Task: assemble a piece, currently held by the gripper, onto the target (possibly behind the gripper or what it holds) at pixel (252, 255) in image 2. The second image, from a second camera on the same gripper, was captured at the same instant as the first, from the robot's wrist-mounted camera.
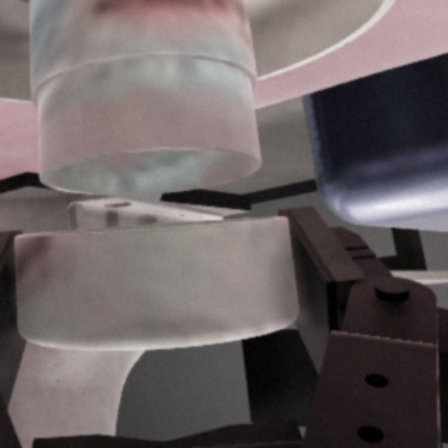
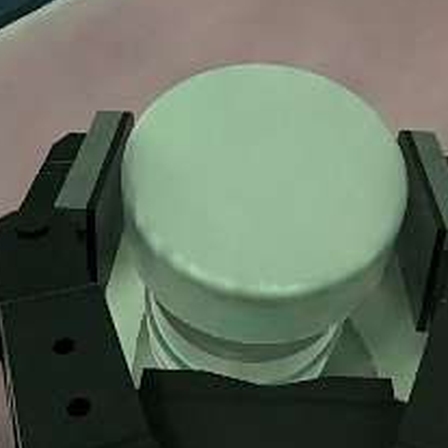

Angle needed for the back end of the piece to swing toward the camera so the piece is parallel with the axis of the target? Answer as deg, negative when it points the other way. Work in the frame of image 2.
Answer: 8
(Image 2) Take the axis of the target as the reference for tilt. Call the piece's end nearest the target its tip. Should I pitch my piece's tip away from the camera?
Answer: Yes.
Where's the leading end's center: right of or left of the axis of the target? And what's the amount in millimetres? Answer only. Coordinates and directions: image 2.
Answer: right, 0.4 mm
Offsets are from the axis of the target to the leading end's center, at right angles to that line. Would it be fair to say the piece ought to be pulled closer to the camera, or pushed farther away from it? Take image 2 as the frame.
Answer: pulled
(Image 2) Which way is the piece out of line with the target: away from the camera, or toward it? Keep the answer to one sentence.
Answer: It is out of line away from the camera.
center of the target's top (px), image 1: (150, 175)
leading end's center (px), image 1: (150, 225)
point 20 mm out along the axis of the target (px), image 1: (157, 277)
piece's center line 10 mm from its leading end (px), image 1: (154, 276)
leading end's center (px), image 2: (260, 217)
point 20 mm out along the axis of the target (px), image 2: (259, 213)
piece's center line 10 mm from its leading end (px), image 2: (264, 189)
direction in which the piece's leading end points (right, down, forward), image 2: [-0.11, 0.69, 0.71]
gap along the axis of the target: 9.6 mm
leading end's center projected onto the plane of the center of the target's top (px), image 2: (257, 237)
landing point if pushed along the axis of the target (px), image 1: (146, 179)
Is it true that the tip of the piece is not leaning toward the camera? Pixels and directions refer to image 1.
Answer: No
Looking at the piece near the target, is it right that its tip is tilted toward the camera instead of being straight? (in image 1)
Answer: Yes
